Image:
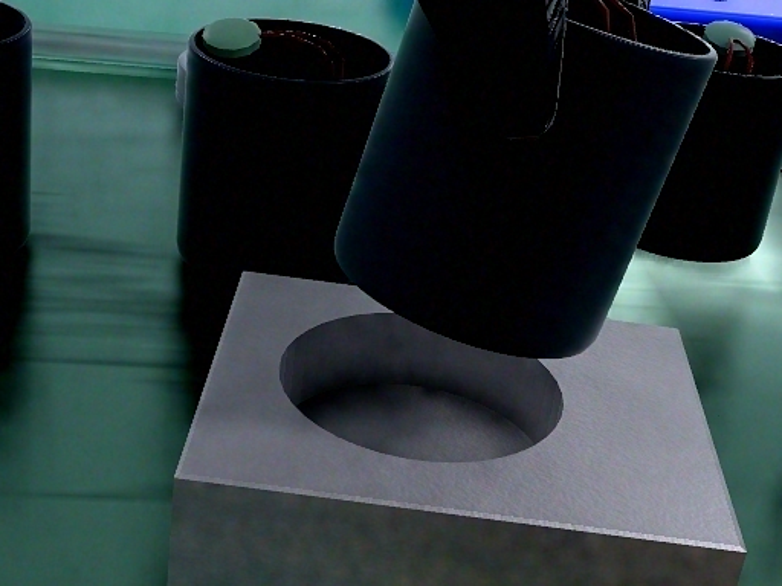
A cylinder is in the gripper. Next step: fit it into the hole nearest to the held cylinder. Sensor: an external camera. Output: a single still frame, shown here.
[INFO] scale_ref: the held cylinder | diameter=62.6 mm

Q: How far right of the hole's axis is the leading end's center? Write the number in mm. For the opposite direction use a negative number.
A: 6.1
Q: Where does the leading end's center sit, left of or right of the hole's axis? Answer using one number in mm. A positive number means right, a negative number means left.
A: 6.1
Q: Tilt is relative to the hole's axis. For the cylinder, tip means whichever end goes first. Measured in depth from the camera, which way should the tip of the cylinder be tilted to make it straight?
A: Away from the camera
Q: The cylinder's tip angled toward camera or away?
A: toward
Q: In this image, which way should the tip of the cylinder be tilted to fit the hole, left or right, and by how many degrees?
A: Right, 10.8 degrees
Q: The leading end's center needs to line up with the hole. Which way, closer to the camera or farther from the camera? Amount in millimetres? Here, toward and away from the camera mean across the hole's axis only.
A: 2.1 mm closer
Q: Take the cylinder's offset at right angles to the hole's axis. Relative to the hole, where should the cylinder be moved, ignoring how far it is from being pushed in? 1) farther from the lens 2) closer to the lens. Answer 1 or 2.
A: 2
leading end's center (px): (463, 292)
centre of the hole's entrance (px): (421, 380)
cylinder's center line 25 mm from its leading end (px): (501, 191)
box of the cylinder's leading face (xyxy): [332, 230, 592, 362]
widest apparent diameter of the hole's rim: 286 px
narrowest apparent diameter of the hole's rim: 145 px
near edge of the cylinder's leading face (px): (458, 346)
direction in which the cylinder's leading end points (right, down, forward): [-0.32, 0.88, 0.36]
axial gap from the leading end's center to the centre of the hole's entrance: 23.3 mm
